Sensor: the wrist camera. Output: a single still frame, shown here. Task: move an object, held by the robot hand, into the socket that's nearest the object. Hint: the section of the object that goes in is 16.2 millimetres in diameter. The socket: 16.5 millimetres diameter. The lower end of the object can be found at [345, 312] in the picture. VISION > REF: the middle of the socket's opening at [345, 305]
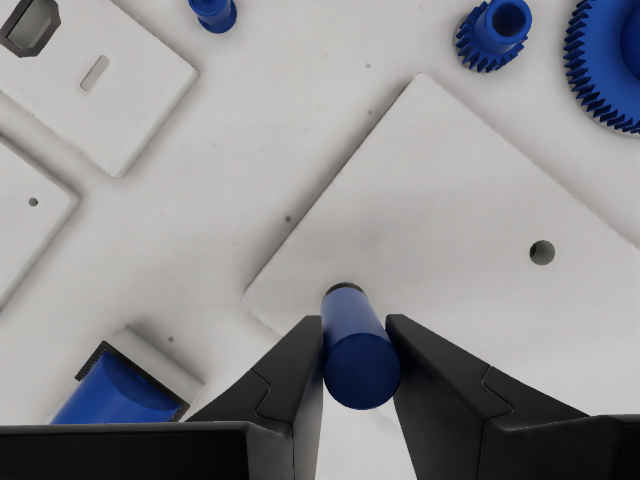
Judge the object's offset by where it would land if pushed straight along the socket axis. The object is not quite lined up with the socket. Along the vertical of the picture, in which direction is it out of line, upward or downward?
Upward
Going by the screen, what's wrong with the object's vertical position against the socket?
It's high
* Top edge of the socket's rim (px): [345, 282]
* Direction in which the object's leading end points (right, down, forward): [-0.01, -0.08, 1.00]
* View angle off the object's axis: 14 degrees
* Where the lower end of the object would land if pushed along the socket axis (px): [342, 297]
